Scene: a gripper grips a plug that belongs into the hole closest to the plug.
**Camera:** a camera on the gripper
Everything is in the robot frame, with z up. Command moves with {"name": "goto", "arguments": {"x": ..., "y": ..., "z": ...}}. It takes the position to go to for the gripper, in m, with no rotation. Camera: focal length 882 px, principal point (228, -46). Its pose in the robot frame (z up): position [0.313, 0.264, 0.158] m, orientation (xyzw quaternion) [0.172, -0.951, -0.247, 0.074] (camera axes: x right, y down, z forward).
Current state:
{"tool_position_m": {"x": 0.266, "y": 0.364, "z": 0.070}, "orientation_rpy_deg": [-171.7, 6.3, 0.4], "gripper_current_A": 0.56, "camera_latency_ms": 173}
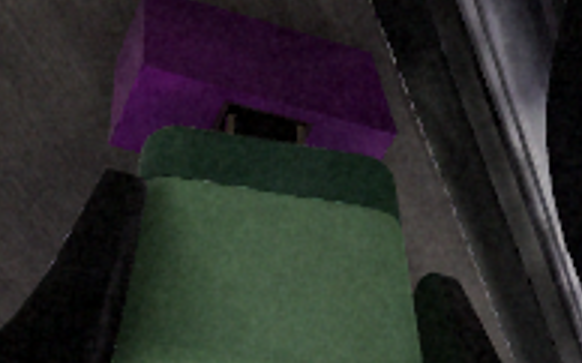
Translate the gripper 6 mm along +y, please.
{"name": "goto", "arguments": {"x": 0.266, "y": 0.370, "z": 0.070}}
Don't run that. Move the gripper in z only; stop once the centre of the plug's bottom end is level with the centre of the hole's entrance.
{"name": "goto", "arguments": {"x": 0.266, "y": 0.364, "z": 0.063}}
